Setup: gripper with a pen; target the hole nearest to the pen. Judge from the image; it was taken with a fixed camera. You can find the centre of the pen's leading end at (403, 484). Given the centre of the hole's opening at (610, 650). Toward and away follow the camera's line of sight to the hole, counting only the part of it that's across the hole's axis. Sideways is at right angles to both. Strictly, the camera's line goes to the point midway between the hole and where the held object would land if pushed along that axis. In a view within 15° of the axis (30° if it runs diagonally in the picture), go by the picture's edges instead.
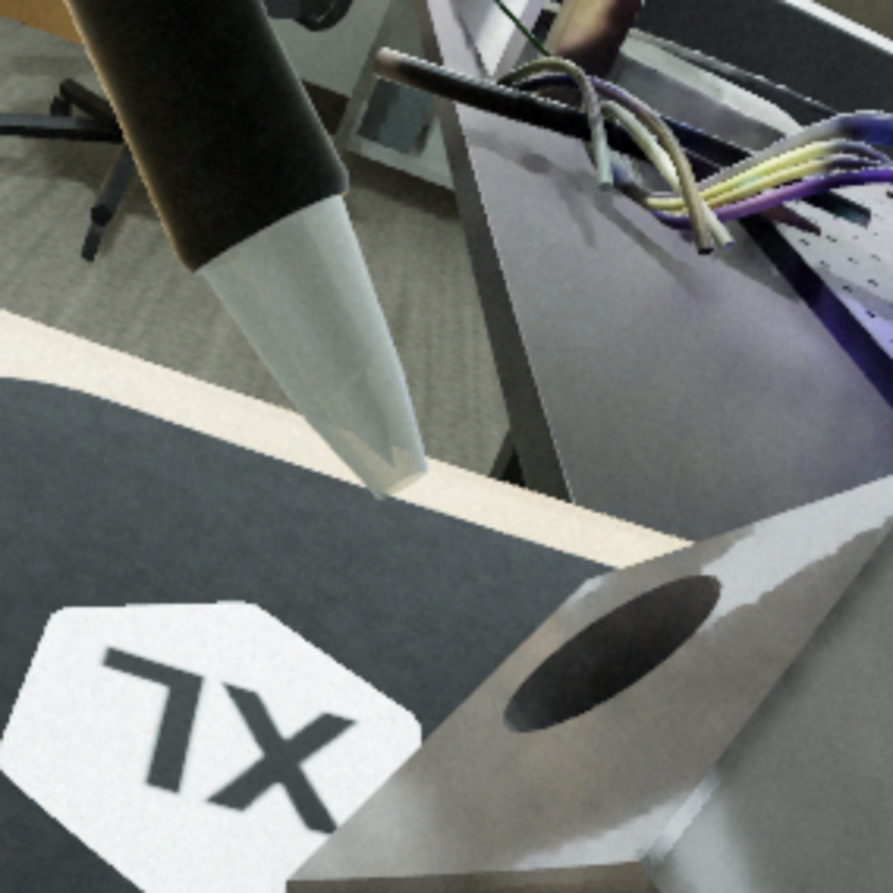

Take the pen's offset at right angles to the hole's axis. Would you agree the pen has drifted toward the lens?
Yes

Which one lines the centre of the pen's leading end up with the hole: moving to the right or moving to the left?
Right

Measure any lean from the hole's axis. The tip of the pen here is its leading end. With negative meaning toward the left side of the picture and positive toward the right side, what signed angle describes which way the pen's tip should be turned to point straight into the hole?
+4°

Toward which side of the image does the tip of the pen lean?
Left

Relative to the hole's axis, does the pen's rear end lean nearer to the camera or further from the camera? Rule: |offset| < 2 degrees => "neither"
Nearer
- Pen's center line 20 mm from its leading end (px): (249, 189)
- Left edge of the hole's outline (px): (503, 724)
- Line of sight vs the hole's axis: 74 degrees
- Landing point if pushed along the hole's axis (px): (549, 699)
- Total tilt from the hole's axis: 5 degrees
